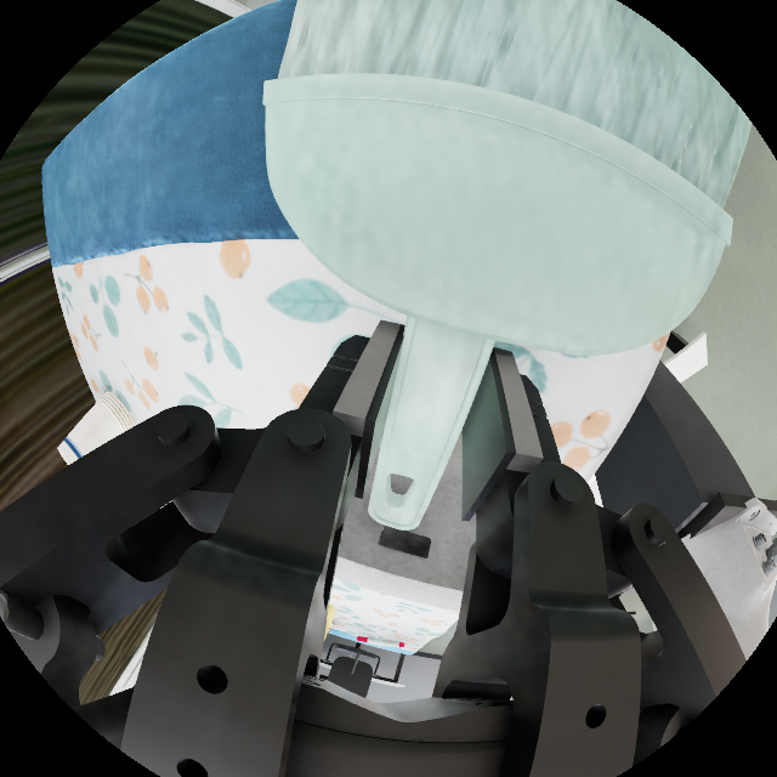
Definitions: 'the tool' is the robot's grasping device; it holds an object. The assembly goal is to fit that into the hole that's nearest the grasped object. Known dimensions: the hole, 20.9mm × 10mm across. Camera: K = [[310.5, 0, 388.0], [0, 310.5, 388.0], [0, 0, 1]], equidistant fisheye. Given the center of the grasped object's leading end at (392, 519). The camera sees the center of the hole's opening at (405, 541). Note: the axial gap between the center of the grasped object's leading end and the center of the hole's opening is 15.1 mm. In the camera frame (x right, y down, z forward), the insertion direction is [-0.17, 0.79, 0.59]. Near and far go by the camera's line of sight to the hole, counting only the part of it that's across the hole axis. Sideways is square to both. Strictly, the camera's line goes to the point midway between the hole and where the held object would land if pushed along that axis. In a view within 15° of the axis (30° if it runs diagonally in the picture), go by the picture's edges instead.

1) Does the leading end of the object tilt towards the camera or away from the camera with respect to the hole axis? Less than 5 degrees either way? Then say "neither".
neither

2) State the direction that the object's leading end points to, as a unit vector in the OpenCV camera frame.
[-0.20, 0.82, 0.53]

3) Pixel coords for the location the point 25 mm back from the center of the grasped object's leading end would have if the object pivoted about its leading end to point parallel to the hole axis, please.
(406, 480)

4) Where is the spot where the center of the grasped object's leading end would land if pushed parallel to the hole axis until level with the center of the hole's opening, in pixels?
(385, 536)

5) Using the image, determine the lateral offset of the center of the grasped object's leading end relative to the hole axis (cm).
0.8

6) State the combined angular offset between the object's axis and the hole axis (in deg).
3.9
